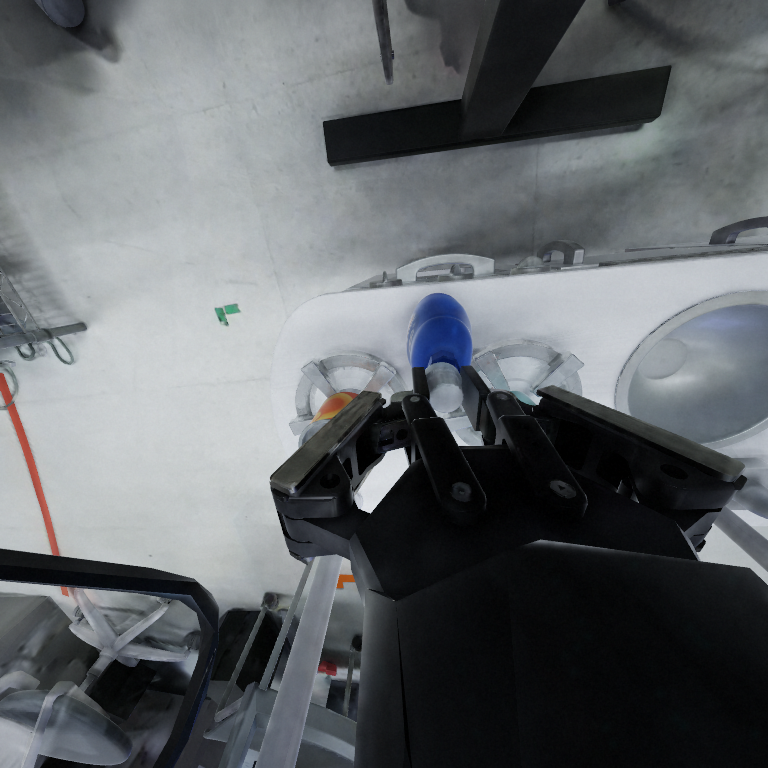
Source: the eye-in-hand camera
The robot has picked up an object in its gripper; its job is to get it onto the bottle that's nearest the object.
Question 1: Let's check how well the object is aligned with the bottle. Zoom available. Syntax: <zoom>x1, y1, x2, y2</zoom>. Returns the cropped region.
<zoom>390, 340, 490, 440</zoom>
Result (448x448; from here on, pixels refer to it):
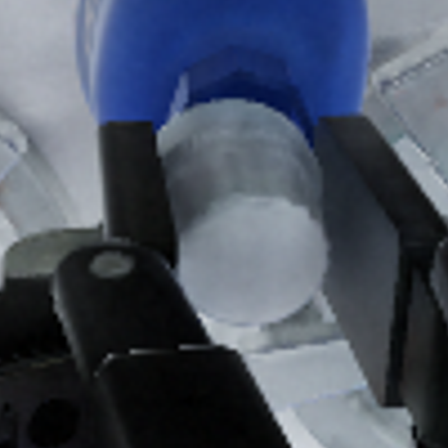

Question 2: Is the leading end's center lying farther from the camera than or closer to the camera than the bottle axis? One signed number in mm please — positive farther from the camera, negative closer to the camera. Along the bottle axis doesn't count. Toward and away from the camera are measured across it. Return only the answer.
5

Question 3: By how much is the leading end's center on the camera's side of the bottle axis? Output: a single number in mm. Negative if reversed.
-5

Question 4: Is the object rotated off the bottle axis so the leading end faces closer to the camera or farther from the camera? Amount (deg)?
3° closer

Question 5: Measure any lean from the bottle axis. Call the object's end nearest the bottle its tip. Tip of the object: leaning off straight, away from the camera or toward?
Toward

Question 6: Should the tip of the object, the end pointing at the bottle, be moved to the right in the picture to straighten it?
Yes

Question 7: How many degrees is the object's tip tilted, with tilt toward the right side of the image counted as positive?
-4°

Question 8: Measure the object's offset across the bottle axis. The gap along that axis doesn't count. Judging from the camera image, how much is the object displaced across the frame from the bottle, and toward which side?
4 mm toward the left

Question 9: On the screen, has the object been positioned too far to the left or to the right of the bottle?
It has been positioned too far to the left.
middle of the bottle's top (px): (242, 136)
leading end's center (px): (224, 180)
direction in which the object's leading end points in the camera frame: [0.03, -0.44, 0.90]
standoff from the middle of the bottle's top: 3 mm
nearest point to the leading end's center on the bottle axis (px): (244, 144)
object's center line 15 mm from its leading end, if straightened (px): (231, 227)
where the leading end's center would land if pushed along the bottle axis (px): (222, 172)
